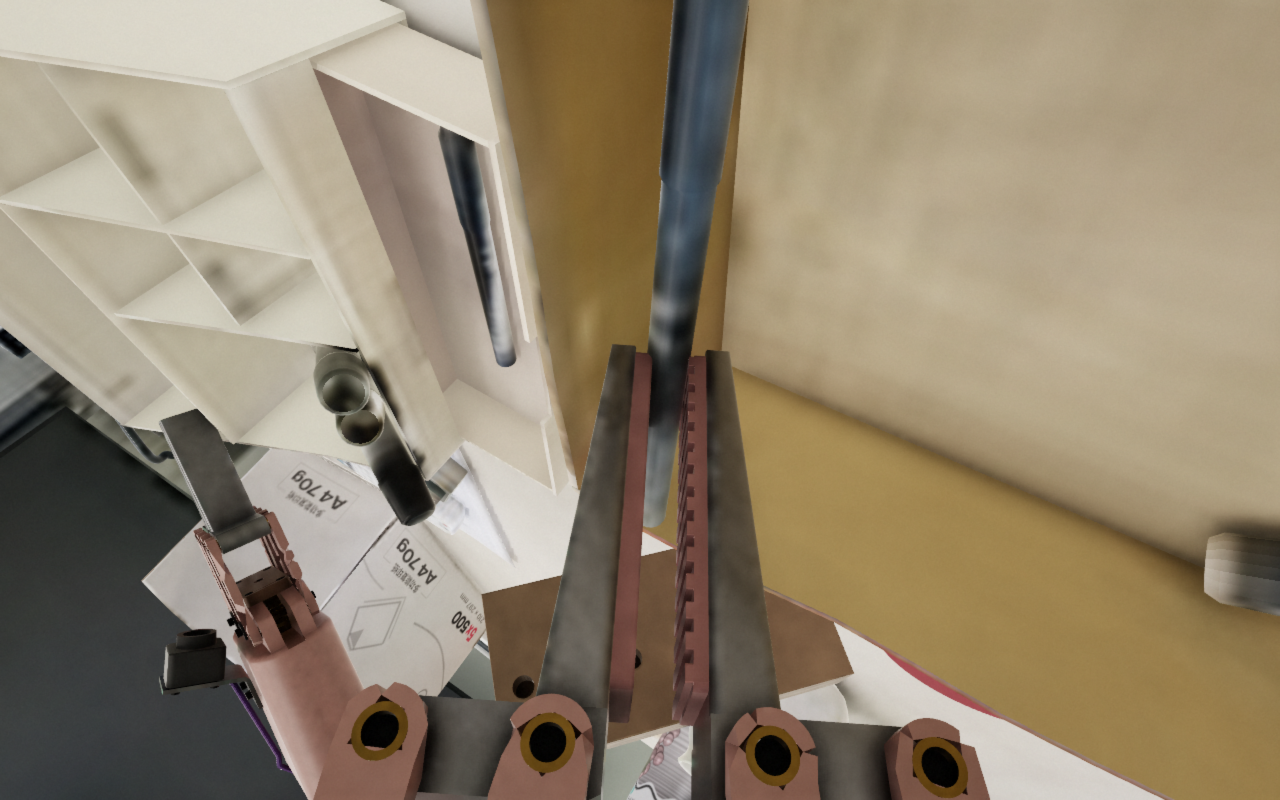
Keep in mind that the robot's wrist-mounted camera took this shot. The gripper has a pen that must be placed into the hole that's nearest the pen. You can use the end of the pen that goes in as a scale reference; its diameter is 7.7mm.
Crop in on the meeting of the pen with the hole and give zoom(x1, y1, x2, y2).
zoom(500, 380, 800, 680)
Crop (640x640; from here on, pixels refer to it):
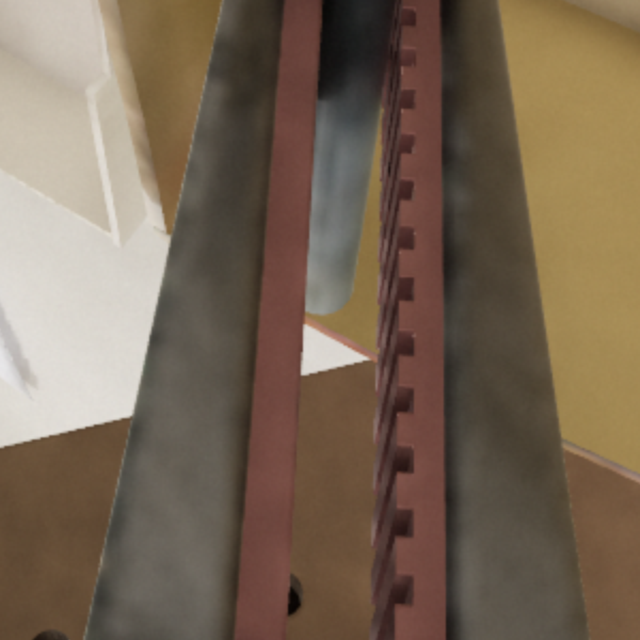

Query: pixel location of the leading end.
(319, 289)

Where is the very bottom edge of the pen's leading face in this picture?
(319, 319)

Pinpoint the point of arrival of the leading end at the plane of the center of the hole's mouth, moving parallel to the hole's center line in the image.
(284, 543)

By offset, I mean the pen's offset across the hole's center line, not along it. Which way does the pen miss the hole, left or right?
right

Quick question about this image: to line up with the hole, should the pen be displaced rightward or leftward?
It should be displaced leftward.

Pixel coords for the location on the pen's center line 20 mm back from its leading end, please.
(330, 194)

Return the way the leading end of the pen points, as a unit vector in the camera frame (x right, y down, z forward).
[-0.05, 0.63, 0.77]

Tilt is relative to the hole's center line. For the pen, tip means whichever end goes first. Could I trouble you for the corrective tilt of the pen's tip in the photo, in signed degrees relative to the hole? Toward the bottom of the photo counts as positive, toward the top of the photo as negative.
-7°

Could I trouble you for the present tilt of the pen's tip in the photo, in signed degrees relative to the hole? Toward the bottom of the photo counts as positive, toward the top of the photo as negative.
+7°

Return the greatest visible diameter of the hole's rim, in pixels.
48 px

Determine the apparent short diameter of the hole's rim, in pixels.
45 px

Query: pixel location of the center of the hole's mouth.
(280, 593)

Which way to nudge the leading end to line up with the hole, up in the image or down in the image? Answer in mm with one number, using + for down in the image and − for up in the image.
9.0
